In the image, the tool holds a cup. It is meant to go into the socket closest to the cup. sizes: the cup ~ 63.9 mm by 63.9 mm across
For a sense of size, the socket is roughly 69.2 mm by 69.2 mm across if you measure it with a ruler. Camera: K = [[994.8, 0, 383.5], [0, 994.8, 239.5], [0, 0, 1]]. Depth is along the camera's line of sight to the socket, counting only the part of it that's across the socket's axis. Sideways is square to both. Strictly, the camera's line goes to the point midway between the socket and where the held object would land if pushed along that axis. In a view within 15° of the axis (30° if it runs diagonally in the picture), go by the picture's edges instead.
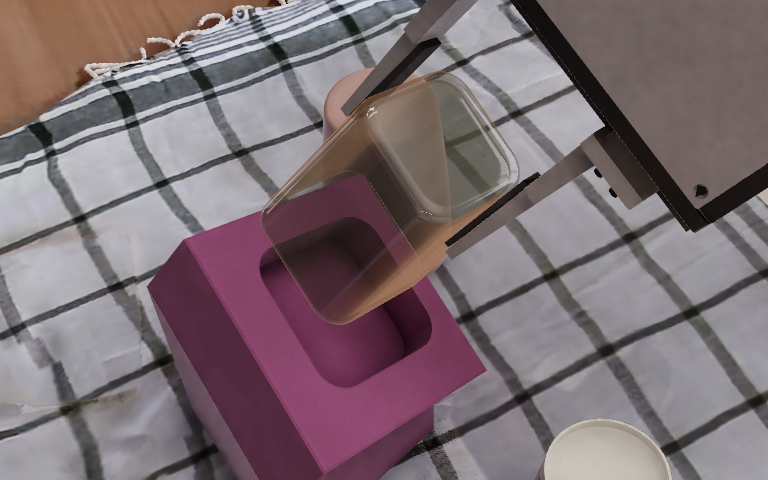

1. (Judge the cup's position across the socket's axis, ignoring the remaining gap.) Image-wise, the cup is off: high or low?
High
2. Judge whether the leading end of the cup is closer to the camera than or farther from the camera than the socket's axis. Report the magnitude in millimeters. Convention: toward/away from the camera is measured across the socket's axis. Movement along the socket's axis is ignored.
15.6 mm farther
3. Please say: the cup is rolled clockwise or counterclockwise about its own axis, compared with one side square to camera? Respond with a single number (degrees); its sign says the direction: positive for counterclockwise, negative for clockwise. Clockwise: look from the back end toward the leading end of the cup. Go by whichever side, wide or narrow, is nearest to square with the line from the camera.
-15
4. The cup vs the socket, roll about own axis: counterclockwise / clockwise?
Counterclockwise
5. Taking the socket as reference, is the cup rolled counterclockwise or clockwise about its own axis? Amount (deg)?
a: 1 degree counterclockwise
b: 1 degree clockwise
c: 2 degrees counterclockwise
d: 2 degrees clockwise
c
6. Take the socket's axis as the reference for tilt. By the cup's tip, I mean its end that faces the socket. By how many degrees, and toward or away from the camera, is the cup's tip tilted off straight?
6 degrees, away from the camera.
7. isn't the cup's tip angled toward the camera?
no
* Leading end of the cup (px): (343,243)
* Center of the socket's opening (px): (348,297)
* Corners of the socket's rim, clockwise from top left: (247,256), (362,209), (442,335), (333,398)
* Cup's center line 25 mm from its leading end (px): (367,219)
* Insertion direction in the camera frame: [-0.51, 0.46, 0.73]
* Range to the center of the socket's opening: 43.5 cm
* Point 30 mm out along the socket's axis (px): (383,267)
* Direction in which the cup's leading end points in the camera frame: [-0.44, 0.41, 0.80]
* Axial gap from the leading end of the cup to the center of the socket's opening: 3.8 mm
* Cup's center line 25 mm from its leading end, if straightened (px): (371,216)
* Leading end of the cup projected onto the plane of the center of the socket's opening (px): (339,247)
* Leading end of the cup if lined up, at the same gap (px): (353,294)
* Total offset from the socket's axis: 24.7 mm
